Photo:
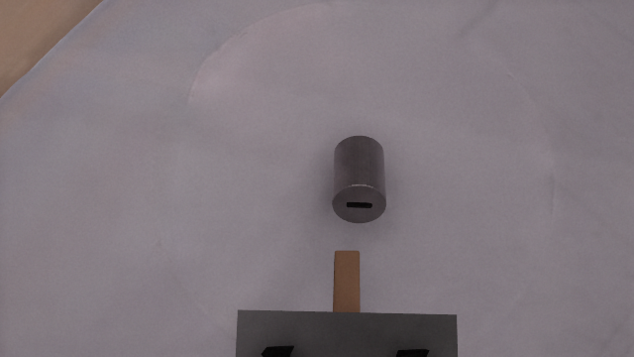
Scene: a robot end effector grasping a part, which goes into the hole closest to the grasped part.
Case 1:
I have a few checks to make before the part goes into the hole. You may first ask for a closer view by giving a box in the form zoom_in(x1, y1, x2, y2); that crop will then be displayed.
zoom_in(250, 187, 420, 357)
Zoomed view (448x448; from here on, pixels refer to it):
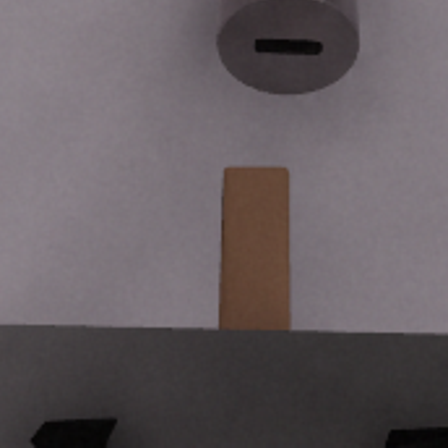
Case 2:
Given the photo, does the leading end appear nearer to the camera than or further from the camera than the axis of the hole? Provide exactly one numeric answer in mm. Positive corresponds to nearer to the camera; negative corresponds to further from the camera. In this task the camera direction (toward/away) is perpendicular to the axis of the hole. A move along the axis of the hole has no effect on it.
-5.5
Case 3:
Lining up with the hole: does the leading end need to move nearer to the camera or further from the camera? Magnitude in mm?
5.5 mm nearer
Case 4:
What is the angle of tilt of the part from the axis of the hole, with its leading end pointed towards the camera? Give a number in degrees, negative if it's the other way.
0.7
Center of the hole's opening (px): (288, 46)
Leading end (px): (256, 168)
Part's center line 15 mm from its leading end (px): (255, 265)
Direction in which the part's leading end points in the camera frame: [0.04, -0.69, 0.72]
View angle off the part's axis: 50.4 degrees
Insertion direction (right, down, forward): [0.04, -0.68, 0.73]
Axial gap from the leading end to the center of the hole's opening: 16.4 mm
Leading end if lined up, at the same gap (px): (288, 140)
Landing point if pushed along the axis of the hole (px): (257, 75)
